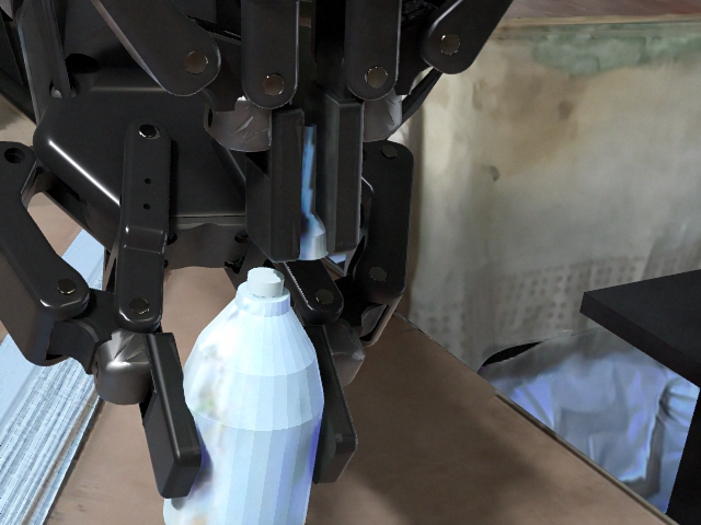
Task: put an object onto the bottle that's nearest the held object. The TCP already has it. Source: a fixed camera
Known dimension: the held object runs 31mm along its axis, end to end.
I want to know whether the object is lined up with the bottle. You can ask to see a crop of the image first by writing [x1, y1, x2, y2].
[150, 80, 430, 360]
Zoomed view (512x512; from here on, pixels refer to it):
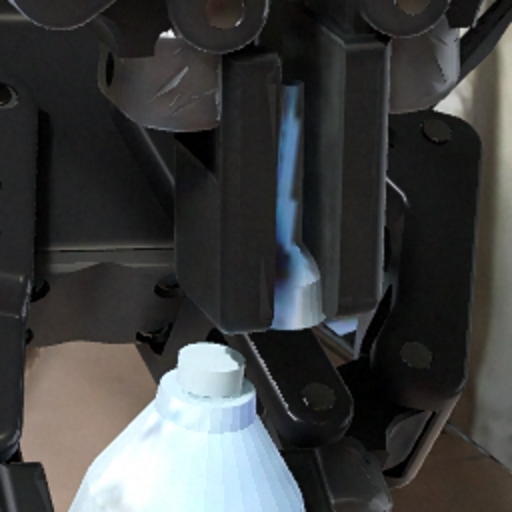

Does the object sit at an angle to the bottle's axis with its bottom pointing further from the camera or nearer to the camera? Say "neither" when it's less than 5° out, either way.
neither

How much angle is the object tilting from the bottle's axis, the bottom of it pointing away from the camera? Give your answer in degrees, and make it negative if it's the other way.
-1.7

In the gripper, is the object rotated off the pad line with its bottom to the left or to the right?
Left

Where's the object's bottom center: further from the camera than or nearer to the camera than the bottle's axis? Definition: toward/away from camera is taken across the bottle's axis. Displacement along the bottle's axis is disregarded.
Nearer

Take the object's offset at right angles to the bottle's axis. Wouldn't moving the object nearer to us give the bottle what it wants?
No

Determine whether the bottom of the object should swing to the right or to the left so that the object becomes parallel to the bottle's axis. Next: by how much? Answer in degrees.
Left, 3.5°

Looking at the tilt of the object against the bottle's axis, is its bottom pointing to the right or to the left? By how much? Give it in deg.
Right, 3.5°
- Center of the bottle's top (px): (212, 357)
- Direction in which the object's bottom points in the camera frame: [-0.08, 0.92, 0.38]
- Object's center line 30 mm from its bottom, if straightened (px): (309, 97)
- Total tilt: 3.9°
